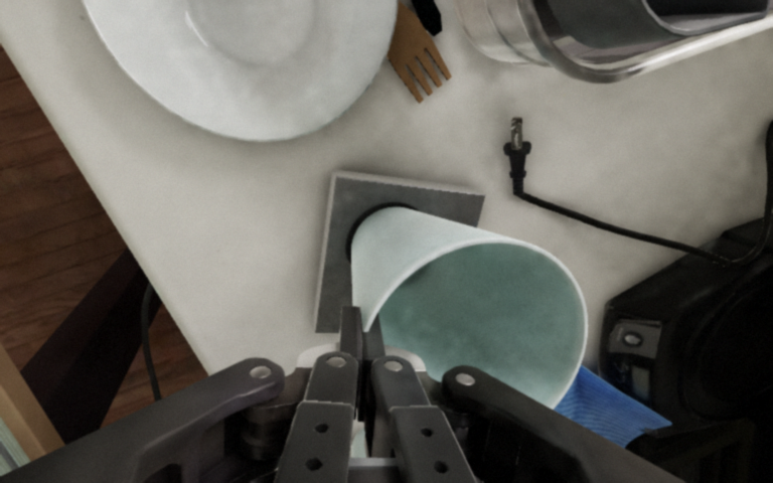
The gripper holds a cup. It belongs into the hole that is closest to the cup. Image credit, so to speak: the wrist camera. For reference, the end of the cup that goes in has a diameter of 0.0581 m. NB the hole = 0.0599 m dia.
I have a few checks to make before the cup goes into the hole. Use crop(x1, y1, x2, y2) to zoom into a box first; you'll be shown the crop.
crop(250, 150, 540, 440)
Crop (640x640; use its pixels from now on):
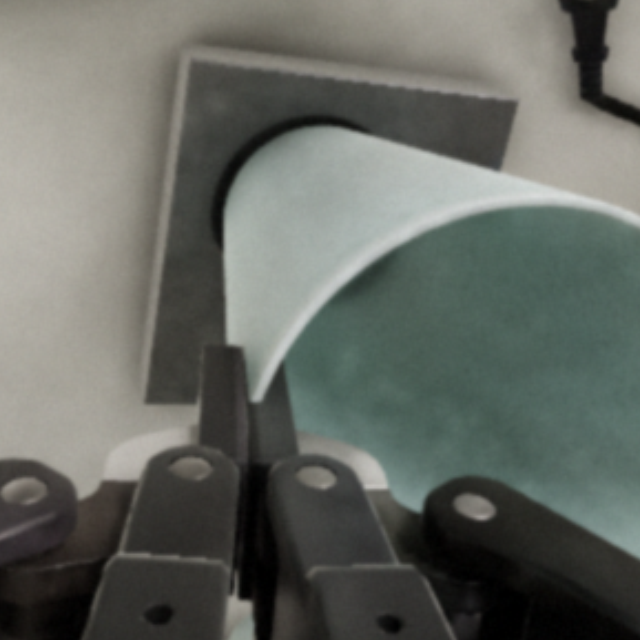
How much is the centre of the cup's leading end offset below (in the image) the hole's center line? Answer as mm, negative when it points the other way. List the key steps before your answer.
Leading end at (315, 216), hole at (309, 211)
Gap along the axis ≈ 3.7 mm
Pushed straight in, it lands at (312, 212)
Its miss has a component of 0.9 px down in the image
Scale that way ≈ 3.07 px/mm
Offset = 0.9 / 3.07 = 0.3 mm
Answer: +0.3
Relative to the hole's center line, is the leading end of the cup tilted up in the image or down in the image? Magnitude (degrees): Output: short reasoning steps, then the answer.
Leading end at (315, 216)
50 mm back along its center line: (363, 278)
If it were straight, that would be at (365, 293)
The difference has a component of 15.0 px up in the image
At about 3.63 px/mm, that's 15.0 / 3.63 = 4.1 mm
Its rear end leans asin(4.1 / 50) = 5° that way, so its leading end points down in the image
Answer: 5 deg down
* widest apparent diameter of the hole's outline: 199 px
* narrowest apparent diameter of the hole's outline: 177 px
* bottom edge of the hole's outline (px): (309, 299)
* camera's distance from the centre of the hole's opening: 26.8 cm
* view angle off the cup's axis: 23 deg
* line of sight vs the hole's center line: 26 deg
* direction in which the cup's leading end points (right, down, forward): [-0.22, -0.29, 0.93]
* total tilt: 5 deg
